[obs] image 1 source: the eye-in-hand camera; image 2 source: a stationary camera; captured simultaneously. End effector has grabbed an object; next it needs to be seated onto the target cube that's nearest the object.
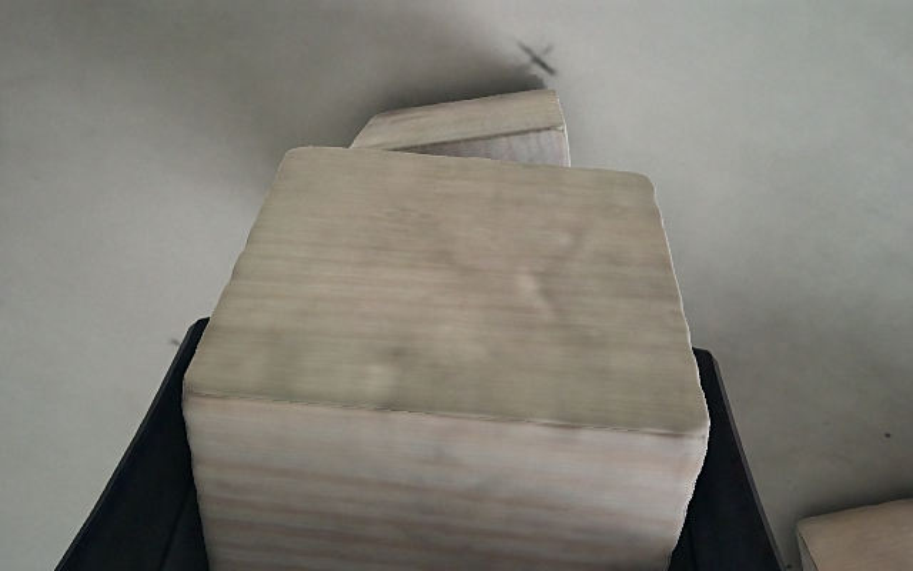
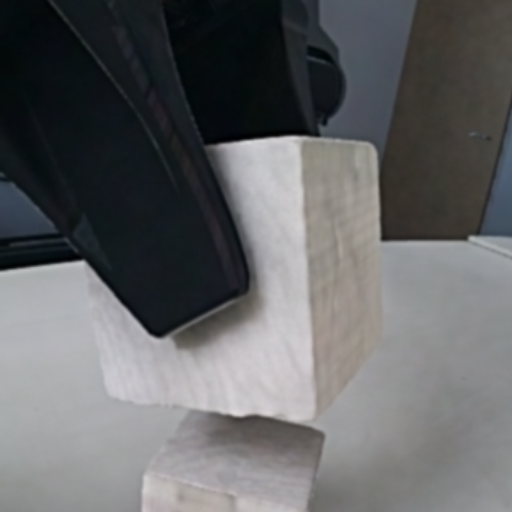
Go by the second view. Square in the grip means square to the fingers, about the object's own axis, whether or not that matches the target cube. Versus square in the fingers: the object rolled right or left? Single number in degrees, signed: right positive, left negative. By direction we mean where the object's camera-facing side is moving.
-1

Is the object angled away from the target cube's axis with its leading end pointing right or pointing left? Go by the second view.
right

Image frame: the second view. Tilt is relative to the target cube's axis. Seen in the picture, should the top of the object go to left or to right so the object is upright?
right

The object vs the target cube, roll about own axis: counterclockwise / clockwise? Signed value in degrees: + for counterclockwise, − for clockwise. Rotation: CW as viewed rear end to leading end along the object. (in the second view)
-13

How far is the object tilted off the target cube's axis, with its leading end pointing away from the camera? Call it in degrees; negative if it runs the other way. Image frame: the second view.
-5

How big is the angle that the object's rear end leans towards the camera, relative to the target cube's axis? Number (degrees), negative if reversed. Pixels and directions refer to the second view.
-5
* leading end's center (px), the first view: (460, 298)
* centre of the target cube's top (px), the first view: (468, 249)
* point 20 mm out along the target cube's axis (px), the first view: (461, 292)
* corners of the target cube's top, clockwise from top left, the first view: (338, 156), (566, 124), (590, 336), (380, 361)
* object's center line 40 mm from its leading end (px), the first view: (439, 507)
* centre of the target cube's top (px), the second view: (243, 447)
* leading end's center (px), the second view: (255, 368)
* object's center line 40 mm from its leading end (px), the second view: (238, 192)
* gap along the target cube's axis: 21.7 mm
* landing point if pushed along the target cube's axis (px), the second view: (242, 447)
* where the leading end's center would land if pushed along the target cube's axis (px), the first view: (467, 251)
